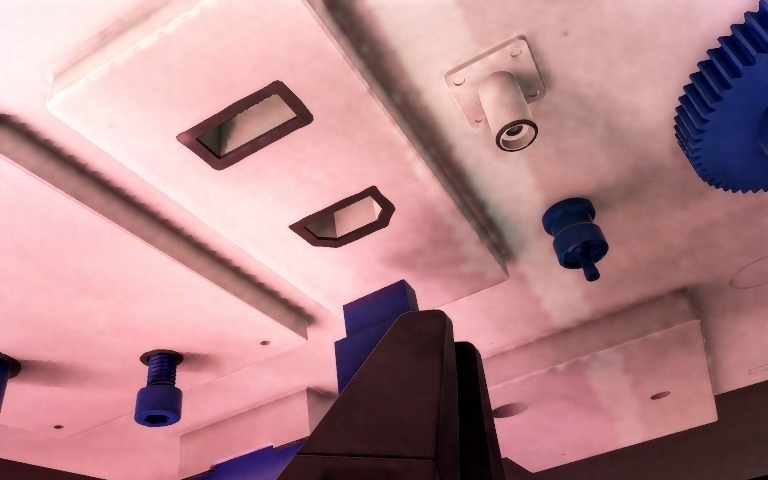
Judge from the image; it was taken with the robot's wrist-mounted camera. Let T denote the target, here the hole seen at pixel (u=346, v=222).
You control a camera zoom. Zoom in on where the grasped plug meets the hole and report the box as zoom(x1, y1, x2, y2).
zoom(260, 150, 500, 390)
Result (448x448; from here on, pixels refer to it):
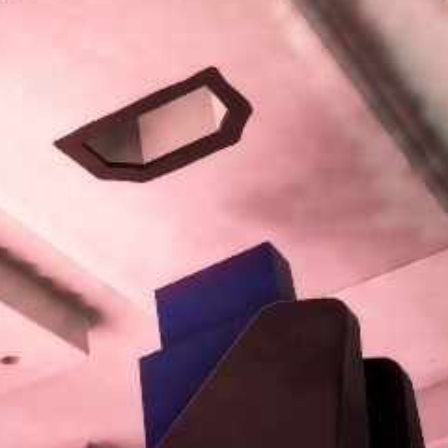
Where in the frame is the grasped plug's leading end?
(225, 280)
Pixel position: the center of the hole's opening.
(162, 134)
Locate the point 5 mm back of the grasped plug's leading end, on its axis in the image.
(230, 312)
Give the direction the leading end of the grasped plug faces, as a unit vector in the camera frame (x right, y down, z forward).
[-0.13, -0.75, 0.65]
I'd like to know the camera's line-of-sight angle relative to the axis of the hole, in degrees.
52 deg
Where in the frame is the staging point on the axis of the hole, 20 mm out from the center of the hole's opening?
(181, 267)
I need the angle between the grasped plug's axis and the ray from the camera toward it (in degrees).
55 deg
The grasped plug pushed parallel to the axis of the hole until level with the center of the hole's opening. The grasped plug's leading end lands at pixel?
(208, 183)
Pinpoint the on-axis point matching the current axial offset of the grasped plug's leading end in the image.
(176, 235)
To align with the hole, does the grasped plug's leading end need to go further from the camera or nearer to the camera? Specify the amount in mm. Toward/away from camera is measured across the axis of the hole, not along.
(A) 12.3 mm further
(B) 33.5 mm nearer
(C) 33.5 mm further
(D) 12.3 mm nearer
D
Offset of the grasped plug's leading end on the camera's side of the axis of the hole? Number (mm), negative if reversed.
-12.3
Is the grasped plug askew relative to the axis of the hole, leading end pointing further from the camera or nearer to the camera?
Further
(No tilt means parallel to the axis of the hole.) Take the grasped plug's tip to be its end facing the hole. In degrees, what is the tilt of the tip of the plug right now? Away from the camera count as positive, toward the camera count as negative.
+5°
